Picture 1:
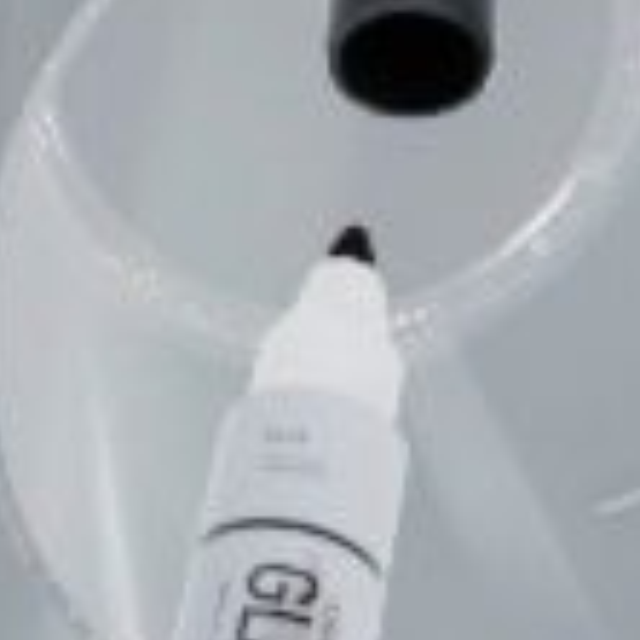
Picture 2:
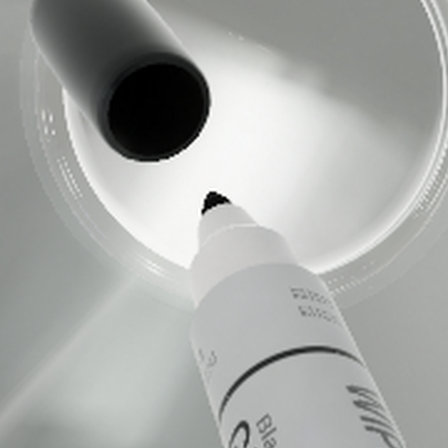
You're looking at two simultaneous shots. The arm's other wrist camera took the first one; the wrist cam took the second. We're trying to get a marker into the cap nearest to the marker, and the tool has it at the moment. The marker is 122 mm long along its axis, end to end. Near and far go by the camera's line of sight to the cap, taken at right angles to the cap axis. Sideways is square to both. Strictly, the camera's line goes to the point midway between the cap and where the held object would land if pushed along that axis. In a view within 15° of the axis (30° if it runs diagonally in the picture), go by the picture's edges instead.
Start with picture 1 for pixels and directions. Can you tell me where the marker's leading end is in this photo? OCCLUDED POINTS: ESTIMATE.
(356, 228)
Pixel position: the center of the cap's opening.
(409, 63)
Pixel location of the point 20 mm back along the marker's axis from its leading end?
(322, 405)
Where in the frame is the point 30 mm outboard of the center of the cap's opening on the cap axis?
(398, 342)
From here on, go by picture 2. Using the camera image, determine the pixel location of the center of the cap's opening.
(156, 110)
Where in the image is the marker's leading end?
(211, 195)
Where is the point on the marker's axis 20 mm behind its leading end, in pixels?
(252, 296)
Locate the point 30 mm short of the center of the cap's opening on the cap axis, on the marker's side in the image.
(239, 218)
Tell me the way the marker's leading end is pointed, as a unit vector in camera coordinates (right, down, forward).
[-0.24, -0.56, 0.79]
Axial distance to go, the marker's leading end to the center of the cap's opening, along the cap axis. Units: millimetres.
16.7 mm
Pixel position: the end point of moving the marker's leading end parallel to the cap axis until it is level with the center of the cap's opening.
(169, 138)
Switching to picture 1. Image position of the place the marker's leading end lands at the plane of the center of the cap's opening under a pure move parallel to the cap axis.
(364, 79)
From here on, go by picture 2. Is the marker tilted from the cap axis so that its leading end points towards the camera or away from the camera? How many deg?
0°
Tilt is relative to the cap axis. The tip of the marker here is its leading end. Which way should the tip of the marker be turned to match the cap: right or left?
Left
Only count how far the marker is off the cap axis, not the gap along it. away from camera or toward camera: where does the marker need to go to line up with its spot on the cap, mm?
toward camera, 4.7 mm
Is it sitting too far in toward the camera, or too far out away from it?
Too far out away from it
